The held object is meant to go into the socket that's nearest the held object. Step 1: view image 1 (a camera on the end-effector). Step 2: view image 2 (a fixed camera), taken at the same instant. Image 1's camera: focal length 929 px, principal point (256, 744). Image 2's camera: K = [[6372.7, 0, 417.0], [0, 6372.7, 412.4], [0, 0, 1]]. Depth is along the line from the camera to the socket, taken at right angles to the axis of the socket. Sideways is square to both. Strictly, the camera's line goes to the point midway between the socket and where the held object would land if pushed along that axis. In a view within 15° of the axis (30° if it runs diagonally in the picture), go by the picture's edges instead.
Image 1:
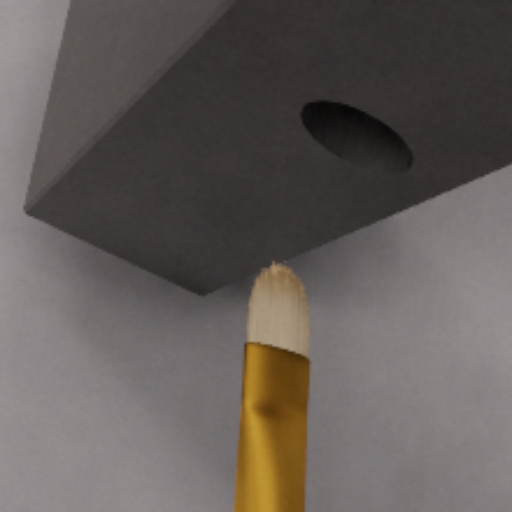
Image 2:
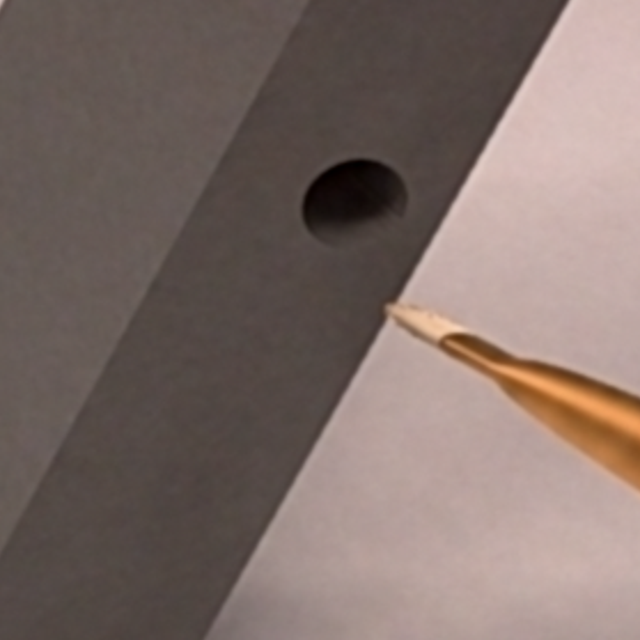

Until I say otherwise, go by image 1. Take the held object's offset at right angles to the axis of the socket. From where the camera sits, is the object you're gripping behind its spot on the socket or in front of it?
Behind
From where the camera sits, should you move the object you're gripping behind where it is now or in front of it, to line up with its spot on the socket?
In front
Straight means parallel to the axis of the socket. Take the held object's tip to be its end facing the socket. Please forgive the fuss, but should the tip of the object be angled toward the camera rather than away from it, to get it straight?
Yes
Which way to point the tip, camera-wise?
Toward the camera.
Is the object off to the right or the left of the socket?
It's off to the left.
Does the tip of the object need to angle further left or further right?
Further right
